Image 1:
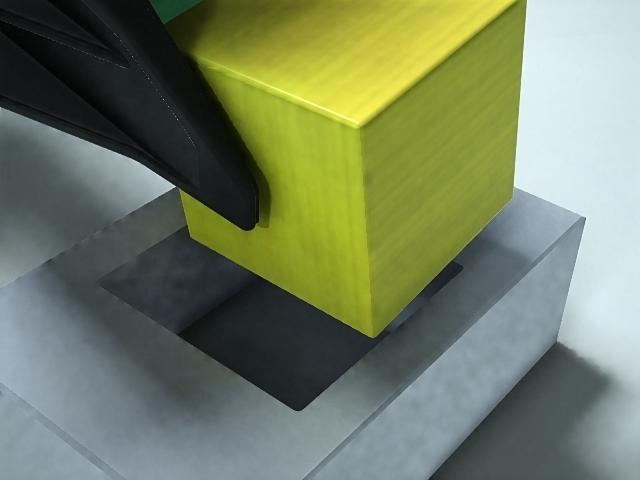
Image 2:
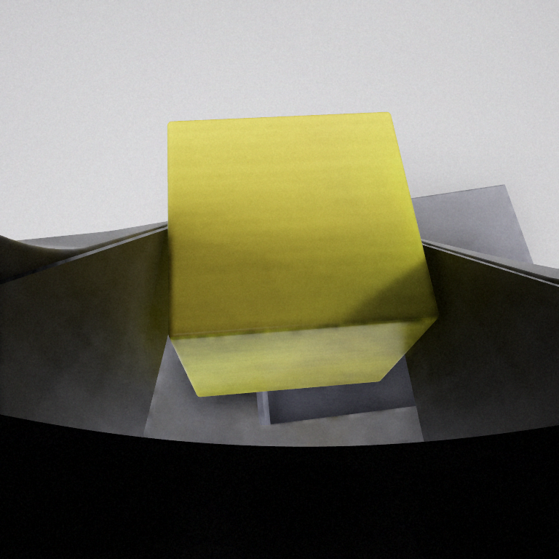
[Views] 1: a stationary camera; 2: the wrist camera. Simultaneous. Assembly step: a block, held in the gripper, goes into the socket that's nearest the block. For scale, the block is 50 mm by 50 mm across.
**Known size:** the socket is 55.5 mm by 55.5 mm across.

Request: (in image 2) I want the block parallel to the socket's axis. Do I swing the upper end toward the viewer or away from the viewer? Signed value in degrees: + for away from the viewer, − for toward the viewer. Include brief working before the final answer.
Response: If it were straight, the block would be seen about 23° from end-on
It's seen about 22° from end-on
Its upper end leans 23 - 22 = 1° toward the viewer, so its leading end points away from the viewer
So: 1

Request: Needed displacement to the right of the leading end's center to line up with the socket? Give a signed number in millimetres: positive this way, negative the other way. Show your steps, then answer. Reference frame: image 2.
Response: Leading end at [281, 304], socket at [343, 318]
Gap along the axis ≈ 7.2 mm
Pushed straight in, it lands at [283, 313]
Its miss has a component of 58.4 px to the left
Scale that way ≈ 3.35 px/mm
Offset = 58.4 / 3.35 = 17.4 mm
So: 17.4

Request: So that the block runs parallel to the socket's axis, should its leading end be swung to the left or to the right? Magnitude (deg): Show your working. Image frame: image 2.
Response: Leading end at [281, 304]
50 mm back along its center line: [292, 210]
If it were straight, that would be at [255, 209]
The difference has a component of 36.8 px to the right
At about 4.97 px/mm, that's 36.8 / 4.97 = 7.4 mm
Its upper end leans asin(7.4 / 50) = 9° that way, so its leading end points to the left
So: 9 degrees right

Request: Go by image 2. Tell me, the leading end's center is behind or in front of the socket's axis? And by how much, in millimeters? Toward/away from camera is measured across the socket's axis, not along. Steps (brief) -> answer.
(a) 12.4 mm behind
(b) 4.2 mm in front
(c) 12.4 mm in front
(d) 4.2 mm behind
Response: Image 2: leading end at [281, 304], socket at [343, 318]
Image 1: leading end at [352, 218], socket at [283, 274]
Let g be the gap along the axis, d the offset away from image 2's camera, and s the offset to the right in image 2
s ≈ -17.4 mm
In image 2 it looks 3.8 mm out along the axis: 0.35 g + 0.92 d + 0.15 s = 3.8
In image 1 it looks 12.1 mm out along the axis: 0.77 g - 0.42 d - 0.47 s = 12.1
Solving: g = 7.4 mm, d = 4.2 mm
So: d
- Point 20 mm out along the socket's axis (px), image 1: [284, 196]
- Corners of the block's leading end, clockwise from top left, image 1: [188, 238], [335, 122], [514, 198], [373, 342]
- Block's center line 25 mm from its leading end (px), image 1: [344, 124]
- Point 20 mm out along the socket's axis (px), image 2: [343, 291]
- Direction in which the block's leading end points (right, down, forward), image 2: [-0.04, 0.42, 0.91]
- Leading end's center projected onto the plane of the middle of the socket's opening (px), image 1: [350, 245]
